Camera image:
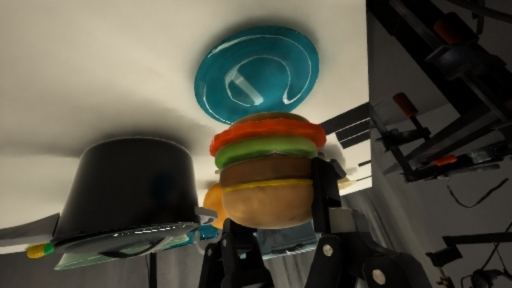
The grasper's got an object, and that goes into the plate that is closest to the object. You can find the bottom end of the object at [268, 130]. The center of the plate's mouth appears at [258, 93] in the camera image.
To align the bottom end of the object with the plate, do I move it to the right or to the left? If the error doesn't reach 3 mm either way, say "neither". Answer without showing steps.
neither
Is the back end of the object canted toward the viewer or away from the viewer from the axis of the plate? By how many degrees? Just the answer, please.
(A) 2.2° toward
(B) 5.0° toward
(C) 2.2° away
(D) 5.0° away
D
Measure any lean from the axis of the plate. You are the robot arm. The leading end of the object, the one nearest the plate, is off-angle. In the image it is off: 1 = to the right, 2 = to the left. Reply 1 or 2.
1
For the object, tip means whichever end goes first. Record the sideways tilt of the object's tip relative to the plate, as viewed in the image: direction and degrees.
Right, 10.1°
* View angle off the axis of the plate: 49.5°
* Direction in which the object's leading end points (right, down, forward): [-0.07, -0.94, 0.33]
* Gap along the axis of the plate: 35 mm
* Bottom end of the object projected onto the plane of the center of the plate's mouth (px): [257, 94]
